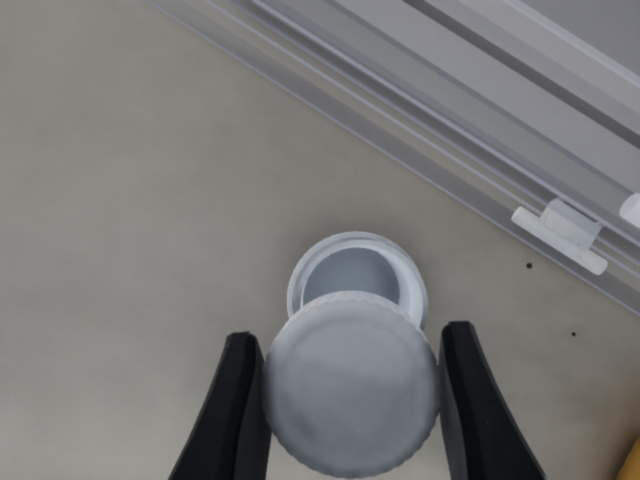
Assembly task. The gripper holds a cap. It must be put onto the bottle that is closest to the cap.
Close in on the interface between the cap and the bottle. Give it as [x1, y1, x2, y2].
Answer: [140, 100, 520, 480]
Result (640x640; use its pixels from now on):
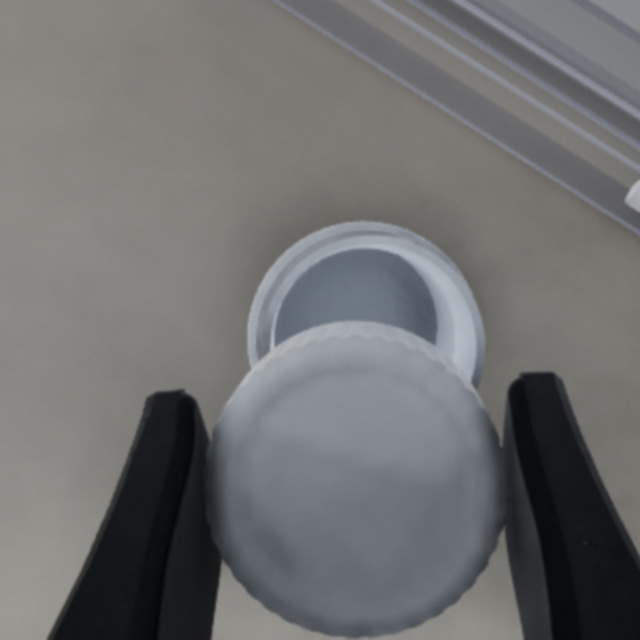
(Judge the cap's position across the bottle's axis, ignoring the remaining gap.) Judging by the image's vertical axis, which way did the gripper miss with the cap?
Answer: Down
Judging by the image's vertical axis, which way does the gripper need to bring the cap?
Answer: Up
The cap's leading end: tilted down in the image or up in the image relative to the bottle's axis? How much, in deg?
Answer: 4° up
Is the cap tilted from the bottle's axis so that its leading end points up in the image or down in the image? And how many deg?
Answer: 4° up
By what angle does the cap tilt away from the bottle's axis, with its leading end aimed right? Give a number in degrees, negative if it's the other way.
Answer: 4
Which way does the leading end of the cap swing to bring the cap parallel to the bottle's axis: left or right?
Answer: Left
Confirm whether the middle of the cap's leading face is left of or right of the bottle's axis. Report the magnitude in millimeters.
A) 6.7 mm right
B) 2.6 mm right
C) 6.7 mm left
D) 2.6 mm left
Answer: D
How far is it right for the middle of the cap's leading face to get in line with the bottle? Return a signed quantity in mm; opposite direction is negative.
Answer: 2.6
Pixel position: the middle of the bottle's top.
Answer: (373, 346)
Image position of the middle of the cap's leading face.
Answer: (356, 454)
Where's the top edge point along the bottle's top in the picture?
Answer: (373, 234)
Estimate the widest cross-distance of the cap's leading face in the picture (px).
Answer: 271
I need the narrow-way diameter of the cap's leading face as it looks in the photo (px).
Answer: 265
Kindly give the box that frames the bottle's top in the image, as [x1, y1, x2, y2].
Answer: [260, 234, 486, 460]
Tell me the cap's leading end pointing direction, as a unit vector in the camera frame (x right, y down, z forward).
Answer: [0.07, -0.03, 1.00]
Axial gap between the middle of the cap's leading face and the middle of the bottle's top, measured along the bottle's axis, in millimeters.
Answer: Can't tell exactly when looking along the axis: roughly 0 to 9 mm. A side view would settle it.
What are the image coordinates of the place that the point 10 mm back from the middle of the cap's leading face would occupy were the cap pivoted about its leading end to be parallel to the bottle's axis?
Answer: (360, 467)
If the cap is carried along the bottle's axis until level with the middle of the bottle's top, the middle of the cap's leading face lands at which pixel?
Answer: (354, 449)
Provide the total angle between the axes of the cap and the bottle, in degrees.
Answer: 6
